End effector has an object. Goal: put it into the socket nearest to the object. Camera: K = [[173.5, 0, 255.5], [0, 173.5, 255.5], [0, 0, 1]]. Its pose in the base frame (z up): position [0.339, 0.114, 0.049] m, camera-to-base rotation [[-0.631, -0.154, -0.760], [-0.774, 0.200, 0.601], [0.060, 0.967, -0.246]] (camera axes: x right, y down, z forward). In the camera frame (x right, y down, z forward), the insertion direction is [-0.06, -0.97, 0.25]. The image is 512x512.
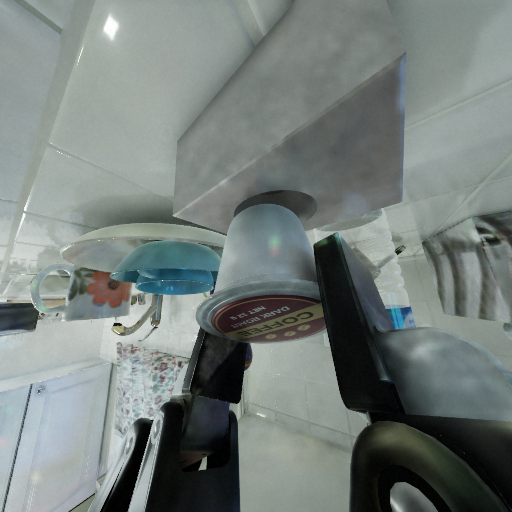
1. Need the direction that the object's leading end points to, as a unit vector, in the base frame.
[-0.38, 0.26, -0.89]
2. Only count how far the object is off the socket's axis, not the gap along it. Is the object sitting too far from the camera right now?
Yes
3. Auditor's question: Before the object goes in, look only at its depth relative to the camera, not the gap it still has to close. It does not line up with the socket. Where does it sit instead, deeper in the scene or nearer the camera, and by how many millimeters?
Deeper in the scene, 3.0 mm
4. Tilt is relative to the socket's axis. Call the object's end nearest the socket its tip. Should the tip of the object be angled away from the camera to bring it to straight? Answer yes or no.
no
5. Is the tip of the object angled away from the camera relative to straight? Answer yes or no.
yes
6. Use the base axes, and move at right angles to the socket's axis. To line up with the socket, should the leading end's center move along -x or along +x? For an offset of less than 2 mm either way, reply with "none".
none
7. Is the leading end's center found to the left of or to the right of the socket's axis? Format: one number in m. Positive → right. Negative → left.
-0.0058
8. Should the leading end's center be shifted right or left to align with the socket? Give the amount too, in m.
0.0058 m right
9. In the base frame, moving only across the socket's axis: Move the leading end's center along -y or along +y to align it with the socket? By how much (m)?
0.0065 m -y
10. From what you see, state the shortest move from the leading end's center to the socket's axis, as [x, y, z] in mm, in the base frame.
[-0.6, -6.5, 0.0]
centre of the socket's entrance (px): [274, 215]
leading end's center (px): [264, 234]
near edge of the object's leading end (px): [260, 202]
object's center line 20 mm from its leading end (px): [267, 264]
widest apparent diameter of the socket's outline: 85 px
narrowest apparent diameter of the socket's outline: 40 px
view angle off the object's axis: 42°
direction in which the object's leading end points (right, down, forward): [-0.02, -0.75, 0.66]
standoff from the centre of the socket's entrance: 0.0087 m
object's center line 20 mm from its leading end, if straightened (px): [267, 273]
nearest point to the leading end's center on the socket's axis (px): [276, 231]
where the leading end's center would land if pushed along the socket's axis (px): [263, 219]
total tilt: 27°
